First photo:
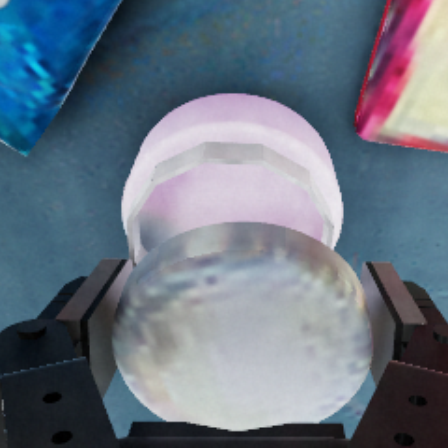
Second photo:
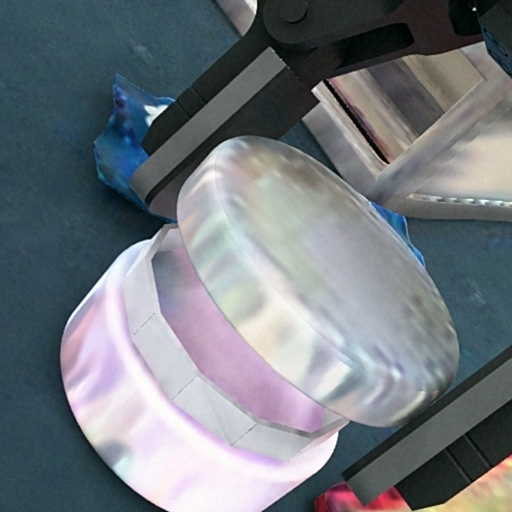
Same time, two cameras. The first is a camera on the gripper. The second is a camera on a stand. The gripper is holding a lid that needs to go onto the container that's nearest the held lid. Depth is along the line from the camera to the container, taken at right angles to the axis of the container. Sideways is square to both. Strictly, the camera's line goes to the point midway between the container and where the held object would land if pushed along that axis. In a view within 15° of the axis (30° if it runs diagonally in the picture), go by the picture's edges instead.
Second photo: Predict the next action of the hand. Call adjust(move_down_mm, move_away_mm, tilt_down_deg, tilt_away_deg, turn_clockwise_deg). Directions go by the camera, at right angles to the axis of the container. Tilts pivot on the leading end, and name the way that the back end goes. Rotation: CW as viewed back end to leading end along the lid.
adjust(-2.0, 9.6, 0, -3, 0)
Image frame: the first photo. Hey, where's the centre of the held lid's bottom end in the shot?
(244, 323)
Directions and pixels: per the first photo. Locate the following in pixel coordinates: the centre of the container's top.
(230, 245)
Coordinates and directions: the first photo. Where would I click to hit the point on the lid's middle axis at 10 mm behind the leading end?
(243, 355)
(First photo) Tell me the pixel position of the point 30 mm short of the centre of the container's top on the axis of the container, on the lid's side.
(224, 334)
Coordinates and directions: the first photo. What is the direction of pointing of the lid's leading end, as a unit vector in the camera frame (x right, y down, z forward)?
[-0.02, -0.50, 0.87]
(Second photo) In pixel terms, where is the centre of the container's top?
(256, 321)
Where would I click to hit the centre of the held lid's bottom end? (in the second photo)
(306, 288)
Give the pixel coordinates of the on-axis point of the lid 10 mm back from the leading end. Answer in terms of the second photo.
(342, 253)
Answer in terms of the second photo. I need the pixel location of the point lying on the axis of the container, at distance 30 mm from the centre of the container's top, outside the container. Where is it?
(355, 226)
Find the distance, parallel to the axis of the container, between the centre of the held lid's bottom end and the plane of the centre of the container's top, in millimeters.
19 mm
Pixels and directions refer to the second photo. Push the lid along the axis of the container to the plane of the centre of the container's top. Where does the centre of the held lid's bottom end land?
(244, 346)
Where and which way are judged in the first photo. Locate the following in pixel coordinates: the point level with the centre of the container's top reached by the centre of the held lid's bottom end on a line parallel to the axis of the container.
(245, 271)
